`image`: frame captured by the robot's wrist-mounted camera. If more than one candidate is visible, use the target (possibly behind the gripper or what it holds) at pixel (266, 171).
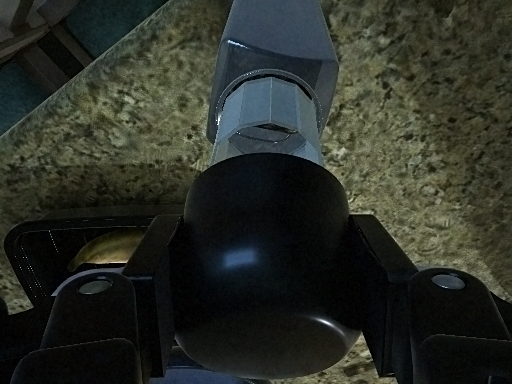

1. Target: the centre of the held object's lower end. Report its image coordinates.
(266,210)
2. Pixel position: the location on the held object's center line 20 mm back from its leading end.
(265,271)
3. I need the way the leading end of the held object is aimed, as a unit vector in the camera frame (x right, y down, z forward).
[0.02, -0.75, 0.66]
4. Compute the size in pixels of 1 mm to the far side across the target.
2.4
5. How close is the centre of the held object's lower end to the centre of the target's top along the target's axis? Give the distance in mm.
30 mm
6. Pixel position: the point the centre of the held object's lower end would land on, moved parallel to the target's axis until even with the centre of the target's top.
(268,155)
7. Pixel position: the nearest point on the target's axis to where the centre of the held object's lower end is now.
(265,228)
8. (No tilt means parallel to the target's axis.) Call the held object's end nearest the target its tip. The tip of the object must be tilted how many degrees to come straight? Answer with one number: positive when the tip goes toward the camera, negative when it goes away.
-12.3°
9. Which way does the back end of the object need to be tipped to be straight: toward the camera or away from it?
The back end needs to be tipped toward the camera.
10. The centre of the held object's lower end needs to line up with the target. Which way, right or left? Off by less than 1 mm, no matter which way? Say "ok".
ok
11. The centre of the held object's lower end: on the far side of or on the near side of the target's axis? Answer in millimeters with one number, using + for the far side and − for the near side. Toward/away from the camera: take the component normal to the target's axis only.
-7
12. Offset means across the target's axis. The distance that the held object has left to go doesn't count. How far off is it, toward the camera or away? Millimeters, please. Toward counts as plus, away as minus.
+7 mm
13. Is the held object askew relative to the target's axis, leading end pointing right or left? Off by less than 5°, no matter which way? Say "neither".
neither
